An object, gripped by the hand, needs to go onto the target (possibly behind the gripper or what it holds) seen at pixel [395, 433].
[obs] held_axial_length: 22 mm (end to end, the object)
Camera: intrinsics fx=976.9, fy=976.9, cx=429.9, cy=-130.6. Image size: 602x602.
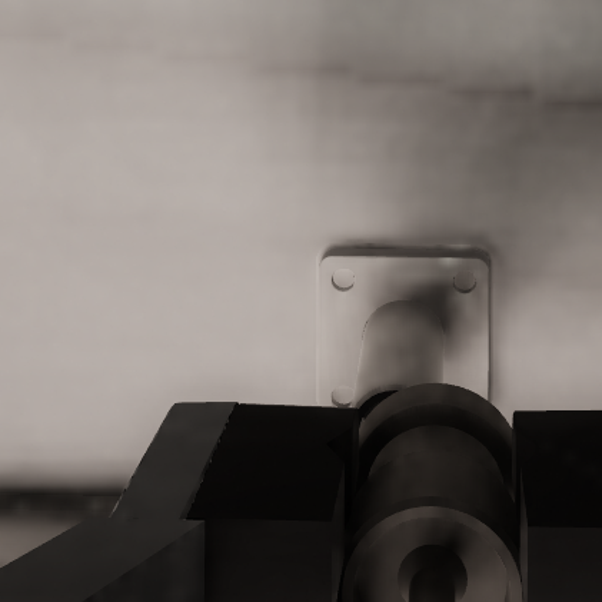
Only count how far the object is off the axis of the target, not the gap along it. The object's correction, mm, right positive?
-3.7 mm
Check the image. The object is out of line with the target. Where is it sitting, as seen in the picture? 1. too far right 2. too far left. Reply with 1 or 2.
1
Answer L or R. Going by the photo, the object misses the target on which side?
R
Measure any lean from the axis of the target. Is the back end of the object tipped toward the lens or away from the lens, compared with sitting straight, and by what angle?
Toward the lens, 3.3°
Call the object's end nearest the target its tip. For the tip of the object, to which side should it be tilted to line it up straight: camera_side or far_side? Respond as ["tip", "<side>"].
["tip", "camera_side"]
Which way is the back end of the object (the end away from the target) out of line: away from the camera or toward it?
Toward it
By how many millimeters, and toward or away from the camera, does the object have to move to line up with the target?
1.8 mm toward the camera.
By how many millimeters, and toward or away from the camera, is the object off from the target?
1.8 mm away from the camera.
